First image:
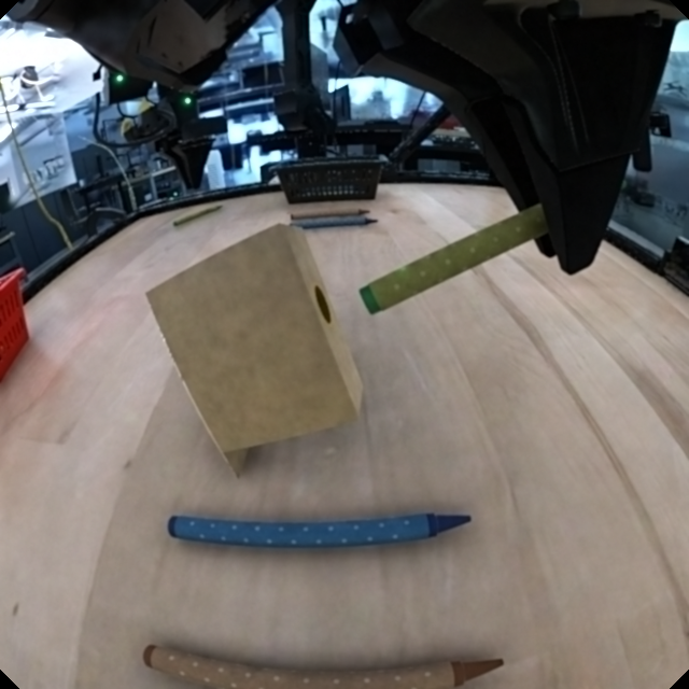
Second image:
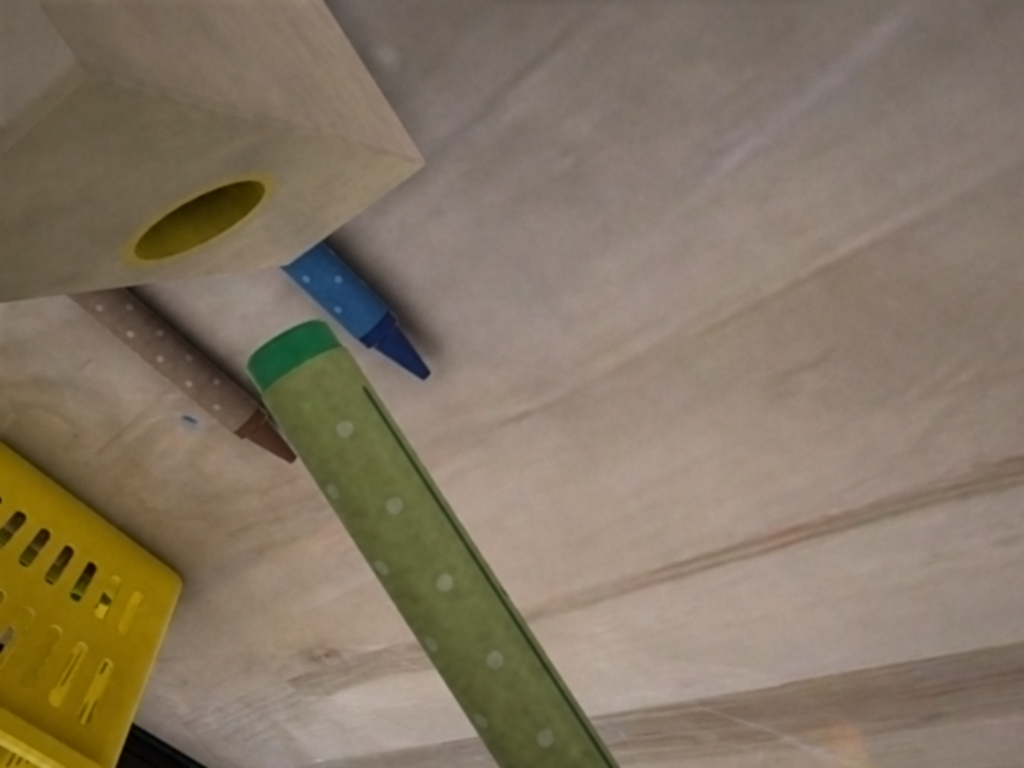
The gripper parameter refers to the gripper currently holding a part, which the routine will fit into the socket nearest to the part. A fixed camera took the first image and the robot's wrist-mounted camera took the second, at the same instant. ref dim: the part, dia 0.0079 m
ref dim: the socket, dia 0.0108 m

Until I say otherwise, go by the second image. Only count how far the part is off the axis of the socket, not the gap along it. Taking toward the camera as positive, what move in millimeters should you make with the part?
3.4 mm

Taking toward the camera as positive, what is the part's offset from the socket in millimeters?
-3.4 mm

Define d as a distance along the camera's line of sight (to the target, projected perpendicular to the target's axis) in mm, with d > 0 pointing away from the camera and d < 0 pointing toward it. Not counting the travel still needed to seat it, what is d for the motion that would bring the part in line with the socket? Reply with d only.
-3.4

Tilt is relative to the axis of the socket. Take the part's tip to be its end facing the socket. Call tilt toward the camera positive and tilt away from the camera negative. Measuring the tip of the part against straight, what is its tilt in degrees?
-7°
